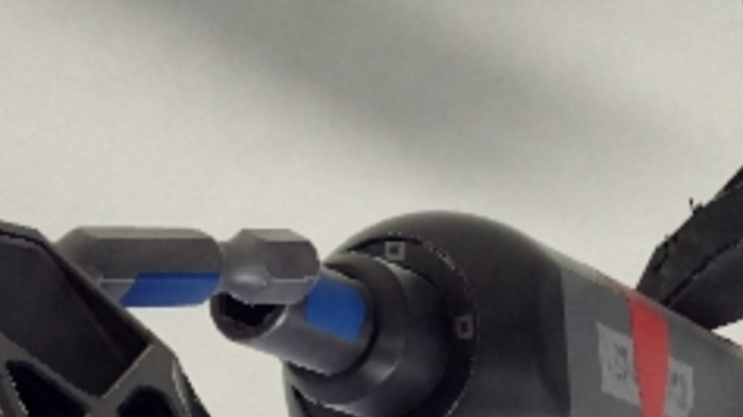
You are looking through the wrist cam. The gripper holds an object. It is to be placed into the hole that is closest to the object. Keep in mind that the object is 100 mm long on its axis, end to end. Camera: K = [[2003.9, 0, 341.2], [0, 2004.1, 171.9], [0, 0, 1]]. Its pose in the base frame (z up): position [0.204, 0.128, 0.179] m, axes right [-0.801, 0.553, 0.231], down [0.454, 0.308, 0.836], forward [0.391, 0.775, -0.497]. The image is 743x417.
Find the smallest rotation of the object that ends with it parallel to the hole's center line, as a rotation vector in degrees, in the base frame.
[6, -1, -18]
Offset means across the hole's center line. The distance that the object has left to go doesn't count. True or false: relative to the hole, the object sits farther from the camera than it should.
False
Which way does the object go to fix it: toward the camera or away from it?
Away from the camera, 7.6 mm.
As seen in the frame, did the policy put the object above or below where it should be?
Above
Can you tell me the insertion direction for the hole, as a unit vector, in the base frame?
[0.00, 1.00, -0.04]
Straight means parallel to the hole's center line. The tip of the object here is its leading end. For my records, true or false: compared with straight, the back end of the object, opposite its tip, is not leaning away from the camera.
False
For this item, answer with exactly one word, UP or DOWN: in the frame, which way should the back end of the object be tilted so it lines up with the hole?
UP
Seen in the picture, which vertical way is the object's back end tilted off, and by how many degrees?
Down, 16.6°
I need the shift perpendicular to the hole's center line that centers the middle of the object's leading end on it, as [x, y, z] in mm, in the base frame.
[8.4, -0.1, -2.2]
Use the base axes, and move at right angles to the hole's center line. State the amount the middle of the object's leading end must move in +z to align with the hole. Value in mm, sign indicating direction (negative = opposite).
-2.2
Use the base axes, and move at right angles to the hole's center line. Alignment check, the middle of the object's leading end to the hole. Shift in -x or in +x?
+x
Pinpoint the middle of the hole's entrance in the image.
[248, 292]
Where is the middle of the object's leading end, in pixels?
[301, 266]
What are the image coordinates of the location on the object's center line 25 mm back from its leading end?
[85, 266]
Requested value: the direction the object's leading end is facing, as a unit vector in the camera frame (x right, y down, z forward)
[0.73, 0.03, 0.68]
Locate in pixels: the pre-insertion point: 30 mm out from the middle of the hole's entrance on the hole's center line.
[47, 214]
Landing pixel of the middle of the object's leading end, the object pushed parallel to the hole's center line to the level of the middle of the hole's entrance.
[322, 275]
